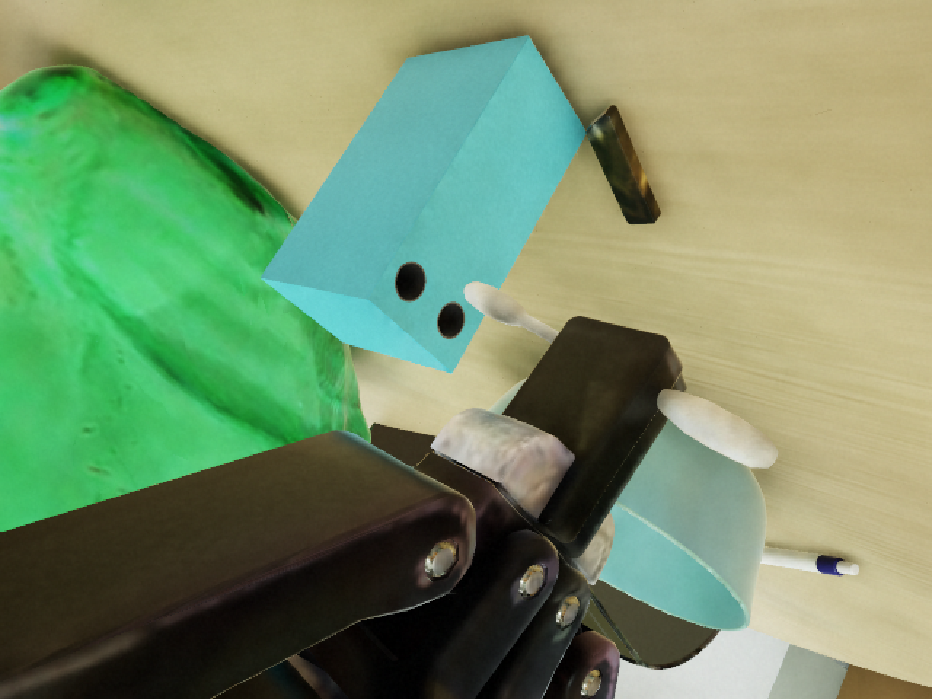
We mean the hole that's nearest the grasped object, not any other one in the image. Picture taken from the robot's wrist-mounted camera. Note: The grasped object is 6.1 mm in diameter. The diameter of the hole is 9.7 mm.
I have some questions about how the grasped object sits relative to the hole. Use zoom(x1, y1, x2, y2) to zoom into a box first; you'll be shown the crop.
zoom(290, 100, 590, 400)
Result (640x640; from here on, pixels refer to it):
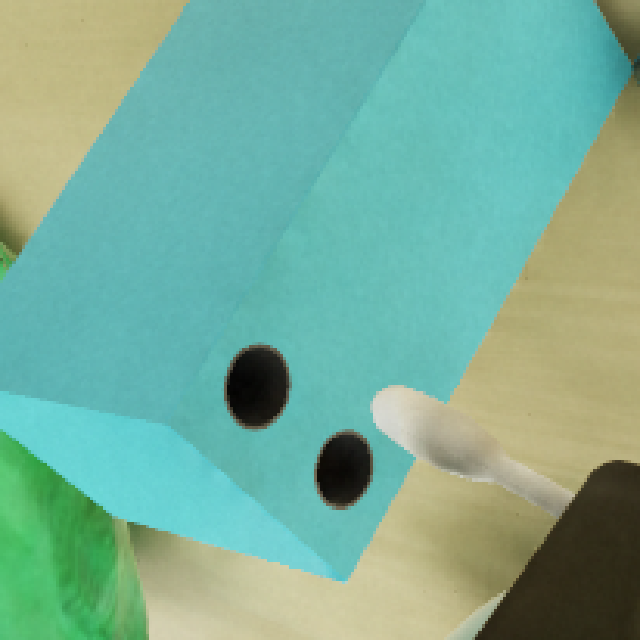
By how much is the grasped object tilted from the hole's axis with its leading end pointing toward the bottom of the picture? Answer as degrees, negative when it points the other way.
-12
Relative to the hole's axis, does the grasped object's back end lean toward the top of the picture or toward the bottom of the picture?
Down
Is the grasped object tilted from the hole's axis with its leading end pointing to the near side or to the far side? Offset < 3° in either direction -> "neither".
Far side
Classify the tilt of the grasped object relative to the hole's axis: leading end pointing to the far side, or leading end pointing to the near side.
Far side
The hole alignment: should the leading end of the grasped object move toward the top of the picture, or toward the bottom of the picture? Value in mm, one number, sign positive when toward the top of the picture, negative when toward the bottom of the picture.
-0.5
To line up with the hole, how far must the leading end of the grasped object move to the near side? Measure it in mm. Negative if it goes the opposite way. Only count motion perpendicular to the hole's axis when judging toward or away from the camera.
-6.0
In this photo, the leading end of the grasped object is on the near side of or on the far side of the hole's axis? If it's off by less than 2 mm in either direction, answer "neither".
Near side
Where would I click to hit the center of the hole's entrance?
(257, 387)
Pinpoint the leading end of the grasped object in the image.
(381, 402)
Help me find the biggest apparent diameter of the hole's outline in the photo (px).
79 px
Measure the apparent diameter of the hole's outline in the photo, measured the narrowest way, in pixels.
60 px
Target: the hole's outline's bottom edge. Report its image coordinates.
(251, 426)
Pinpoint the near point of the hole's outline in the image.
(227, 382)
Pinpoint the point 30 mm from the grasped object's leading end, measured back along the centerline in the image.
(551, 497)
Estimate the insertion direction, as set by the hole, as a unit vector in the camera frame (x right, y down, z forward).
[-0.69, -0.17, 0.70]
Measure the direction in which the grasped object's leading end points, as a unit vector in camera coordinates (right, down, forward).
[-0.52, -0.36, 0.77]
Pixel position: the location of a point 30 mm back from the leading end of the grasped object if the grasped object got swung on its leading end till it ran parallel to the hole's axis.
(603, 437)
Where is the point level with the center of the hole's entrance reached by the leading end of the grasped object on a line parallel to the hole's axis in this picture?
(220, 376)
